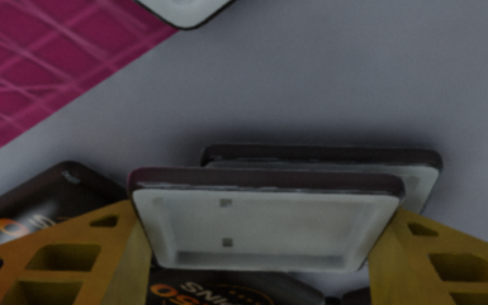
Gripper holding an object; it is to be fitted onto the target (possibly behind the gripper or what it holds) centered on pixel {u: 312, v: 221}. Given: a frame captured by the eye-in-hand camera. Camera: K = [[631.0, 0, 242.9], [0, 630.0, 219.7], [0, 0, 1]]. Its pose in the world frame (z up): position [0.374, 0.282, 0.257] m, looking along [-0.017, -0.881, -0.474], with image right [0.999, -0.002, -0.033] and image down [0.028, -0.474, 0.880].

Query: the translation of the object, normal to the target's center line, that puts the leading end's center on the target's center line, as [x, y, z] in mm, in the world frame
[12.0, -12.6, 0.0]
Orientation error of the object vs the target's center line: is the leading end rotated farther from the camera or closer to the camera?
Closer
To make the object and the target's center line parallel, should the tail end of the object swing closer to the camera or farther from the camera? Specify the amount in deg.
Closer, 7°
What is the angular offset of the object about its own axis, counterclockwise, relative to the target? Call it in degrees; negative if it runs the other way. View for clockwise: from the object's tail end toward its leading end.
-1
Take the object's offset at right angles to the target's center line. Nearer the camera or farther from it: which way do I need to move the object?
Farther from it.
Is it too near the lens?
Yes
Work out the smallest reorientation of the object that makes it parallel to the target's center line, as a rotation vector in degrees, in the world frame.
[-7, 0, 0]
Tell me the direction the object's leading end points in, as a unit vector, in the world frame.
[-0.01, 0.12, -0.99]
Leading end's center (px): (262, 210)
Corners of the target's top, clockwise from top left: (197, 157), (451, 164), (397, 268), (209, 262)
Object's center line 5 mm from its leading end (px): (261, 232)
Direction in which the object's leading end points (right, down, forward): [0.02, -0.93, 0.36]
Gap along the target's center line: 5 mm
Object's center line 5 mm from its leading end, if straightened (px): (261, 231)
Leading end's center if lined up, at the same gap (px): (312, 238)
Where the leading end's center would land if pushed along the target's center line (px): (262, 192)
